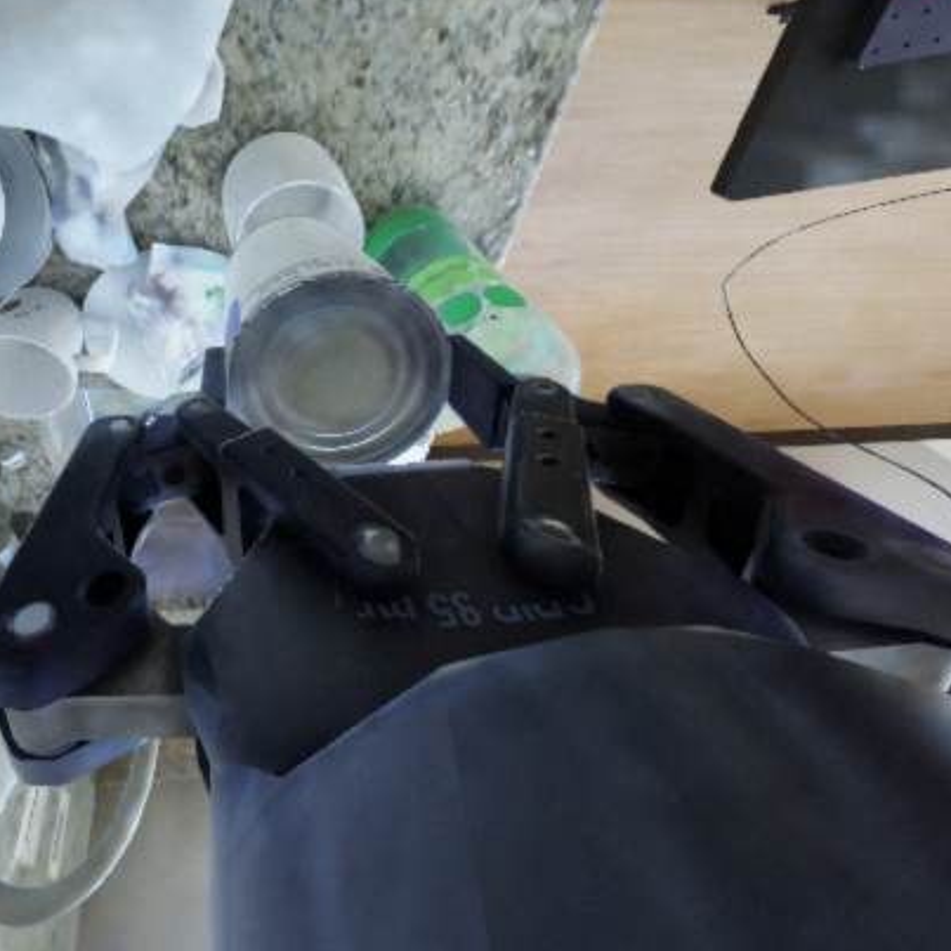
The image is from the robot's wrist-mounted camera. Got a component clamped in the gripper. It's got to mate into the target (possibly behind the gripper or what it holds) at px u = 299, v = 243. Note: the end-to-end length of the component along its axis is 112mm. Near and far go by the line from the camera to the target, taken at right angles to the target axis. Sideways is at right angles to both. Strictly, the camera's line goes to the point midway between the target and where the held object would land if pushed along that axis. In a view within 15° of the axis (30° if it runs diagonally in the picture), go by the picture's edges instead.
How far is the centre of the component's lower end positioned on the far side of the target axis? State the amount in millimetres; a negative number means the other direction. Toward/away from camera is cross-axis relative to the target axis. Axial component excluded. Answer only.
-14
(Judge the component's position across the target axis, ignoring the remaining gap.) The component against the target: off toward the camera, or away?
toward the camera
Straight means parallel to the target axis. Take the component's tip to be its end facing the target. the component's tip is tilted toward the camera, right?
no
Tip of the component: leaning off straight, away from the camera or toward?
Away
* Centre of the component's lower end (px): (292, 283)
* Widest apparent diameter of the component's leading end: 138 px
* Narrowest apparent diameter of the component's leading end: 129 px
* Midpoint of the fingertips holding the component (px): (328, 354)
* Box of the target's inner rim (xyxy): [238, 184, 360, 293]
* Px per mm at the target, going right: 1.5
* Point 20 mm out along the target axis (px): (304, 257)
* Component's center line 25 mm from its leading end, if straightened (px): (300, 310)
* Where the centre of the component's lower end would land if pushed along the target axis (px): (276, 231)
